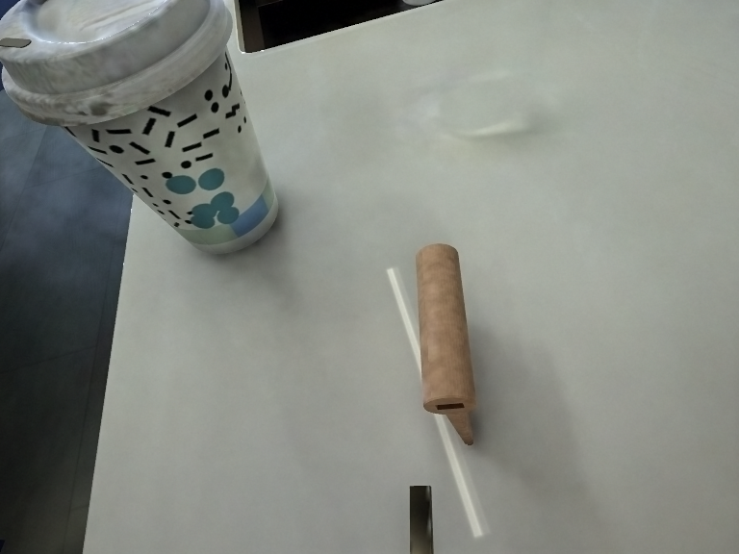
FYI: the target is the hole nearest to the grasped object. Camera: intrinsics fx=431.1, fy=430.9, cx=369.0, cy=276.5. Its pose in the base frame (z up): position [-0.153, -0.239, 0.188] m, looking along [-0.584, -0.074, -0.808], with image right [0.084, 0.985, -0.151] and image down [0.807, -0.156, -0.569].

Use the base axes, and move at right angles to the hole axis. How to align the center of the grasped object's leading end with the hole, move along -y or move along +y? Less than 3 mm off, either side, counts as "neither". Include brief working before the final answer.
Move right ≈ 10.3 mm, along [0.11, 0.99, -0.01]
Move farther from the camera ≈ 2.5 mm, along [0.00, -0.01, -1.00]
y: 10.3 × 0.99 + 2.5 × -0.01 = 10.2 mm
So: +y
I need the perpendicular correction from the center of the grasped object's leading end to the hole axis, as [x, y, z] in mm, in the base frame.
[1.1, 10.2, -2.6]
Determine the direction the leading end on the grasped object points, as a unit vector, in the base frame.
[-0.99, 0.13, -0.03]
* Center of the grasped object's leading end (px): (420, 486)
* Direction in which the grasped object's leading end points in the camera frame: [0.05, -0.80, 0.60]
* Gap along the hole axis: 23.5 mm
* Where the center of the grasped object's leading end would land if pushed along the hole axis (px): (416, 404)
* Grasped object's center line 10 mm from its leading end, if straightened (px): (422, 526)
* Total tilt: 2°
